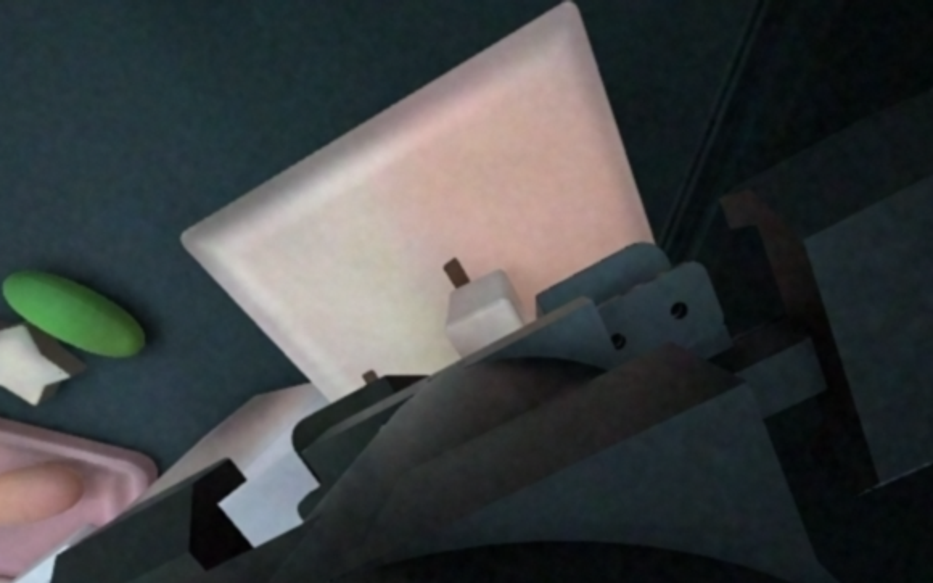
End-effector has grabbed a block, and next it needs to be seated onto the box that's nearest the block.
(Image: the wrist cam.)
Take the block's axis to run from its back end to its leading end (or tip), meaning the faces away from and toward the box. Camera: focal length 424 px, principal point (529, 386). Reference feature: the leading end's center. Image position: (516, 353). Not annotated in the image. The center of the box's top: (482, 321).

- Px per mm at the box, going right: 2.4
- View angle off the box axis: 20.3 degrees
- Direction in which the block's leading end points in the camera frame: [-0.15, -0.51, 0.85]
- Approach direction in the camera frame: [-0.14, -0.48, 0.87]
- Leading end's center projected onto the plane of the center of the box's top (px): (515, 347)

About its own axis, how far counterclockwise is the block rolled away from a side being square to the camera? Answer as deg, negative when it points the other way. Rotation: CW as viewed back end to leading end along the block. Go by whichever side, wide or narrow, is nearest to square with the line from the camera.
+13.2

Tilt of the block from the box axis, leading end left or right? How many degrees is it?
Left, 0.1 degrees

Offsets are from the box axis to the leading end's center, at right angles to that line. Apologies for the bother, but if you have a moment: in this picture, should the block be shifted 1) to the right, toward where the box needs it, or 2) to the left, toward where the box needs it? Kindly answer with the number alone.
2

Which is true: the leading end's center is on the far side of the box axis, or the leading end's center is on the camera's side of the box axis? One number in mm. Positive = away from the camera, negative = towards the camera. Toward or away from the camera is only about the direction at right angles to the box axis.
+14.4
